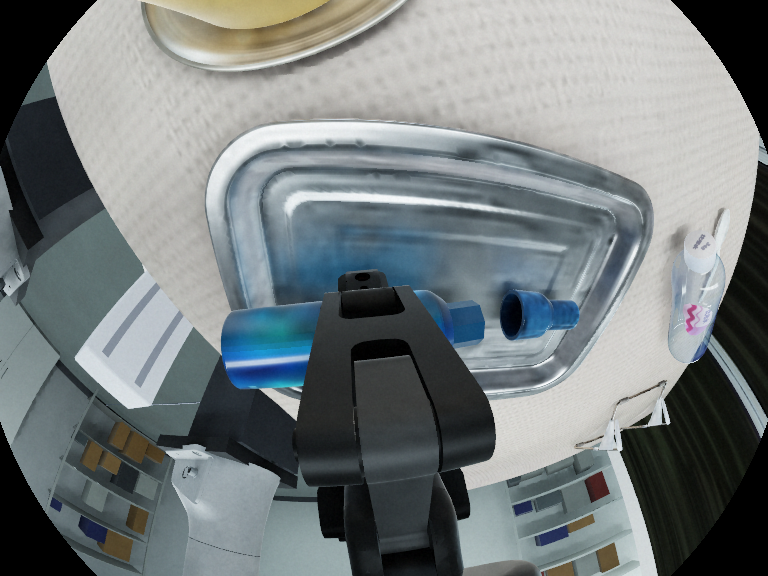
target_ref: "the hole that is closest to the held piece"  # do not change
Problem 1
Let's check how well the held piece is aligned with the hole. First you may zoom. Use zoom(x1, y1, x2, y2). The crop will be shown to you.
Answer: zoom(420, 260, 550, 390)
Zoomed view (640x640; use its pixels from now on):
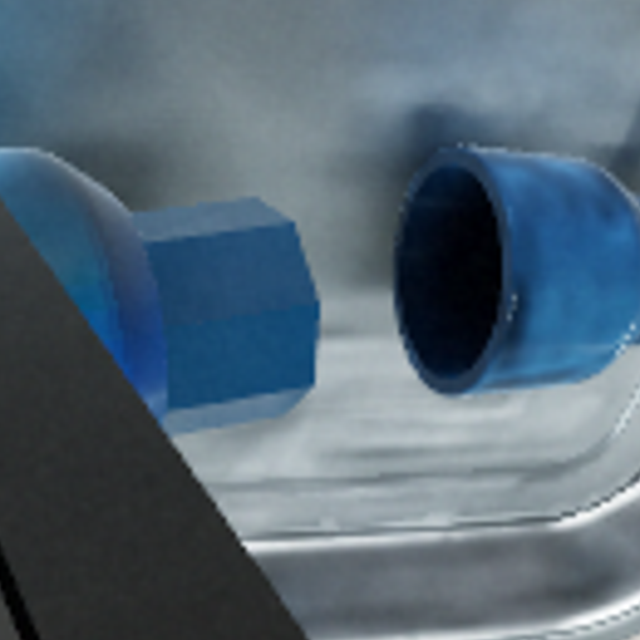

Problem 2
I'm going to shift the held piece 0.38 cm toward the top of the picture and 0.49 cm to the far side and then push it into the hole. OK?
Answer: Not yet. Swing the held piece's back end 9° toward the top of the picture and 3° to the far side, pivoting on its leading end. Then make that move, and guide it straight in.
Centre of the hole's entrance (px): x=447, y=271
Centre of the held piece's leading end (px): x=271, y=306
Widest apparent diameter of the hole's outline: 214 px
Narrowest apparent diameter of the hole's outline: 102 px
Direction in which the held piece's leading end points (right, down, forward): [0.99, -0.11, 0.13]
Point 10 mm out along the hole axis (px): x=372, y=271
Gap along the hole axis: 2.45 cm
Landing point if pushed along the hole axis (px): x=468, y=305
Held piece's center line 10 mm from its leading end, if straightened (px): x=183, y=305
